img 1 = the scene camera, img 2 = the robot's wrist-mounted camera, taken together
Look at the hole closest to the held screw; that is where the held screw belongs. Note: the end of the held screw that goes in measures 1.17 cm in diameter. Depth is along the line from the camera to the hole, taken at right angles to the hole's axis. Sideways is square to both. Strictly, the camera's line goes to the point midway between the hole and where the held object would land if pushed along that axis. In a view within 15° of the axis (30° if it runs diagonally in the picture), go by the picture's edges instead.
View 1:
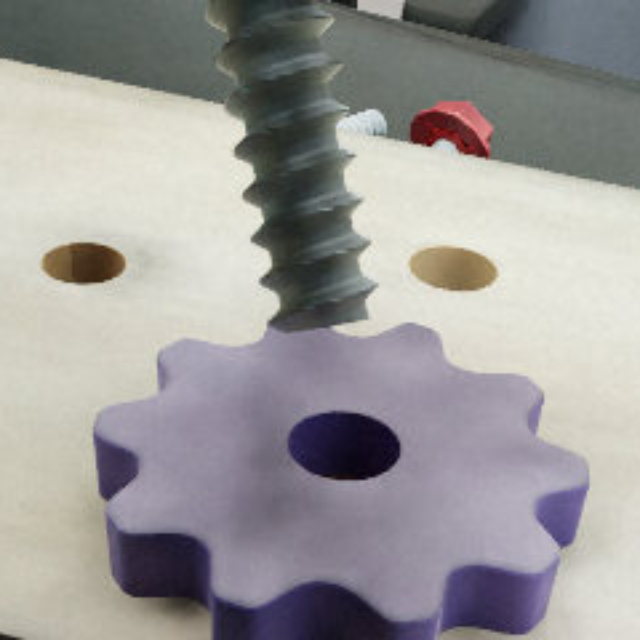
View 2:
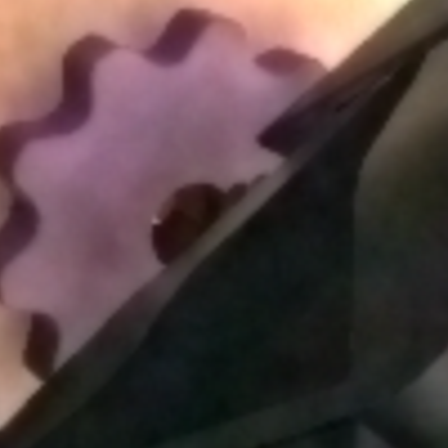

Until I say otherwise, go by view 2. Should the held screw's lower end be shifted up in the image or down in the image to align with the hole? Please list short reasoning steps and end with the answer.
Leading end at (247, 226), hole at (195, 230)
Gap along the axis ≈ 12.3 mm
Pushed straight in, it lands at (199, 199)
Its miss has a component of 28.1 px up in the image
Scale that way ≈ 8.03 px/mm
Offset = 28.1 / 8.03 = 3.5 mm
Answer: Down
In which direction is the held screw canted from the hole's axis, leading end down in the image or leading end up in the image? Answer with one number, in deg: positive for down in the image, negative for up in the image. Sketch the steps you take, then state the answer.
Leading end at (247, 226)
10 mm back along its center line: (305, 205)
If it were straight, that would be at (290, 251)
The difference has a component of 47.6 px up in the image
At about 8.77 px/mm, that's 47.6 / 8.77 = 5.4 mm
Its rear end leans asin(5.4 / 10) = 33° that way, so its leading end points down in the image
Answer: 33
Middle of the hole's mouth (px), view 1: (344, 444)
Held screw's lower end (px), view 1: (321, 328)
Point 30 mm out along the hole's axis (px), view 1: (365, 169)
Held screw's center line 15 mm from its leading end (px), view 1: (292, 170)
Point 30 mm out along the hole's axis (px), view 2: (320, 305)
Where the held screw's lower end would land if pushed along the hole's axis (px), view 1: (316, 428)
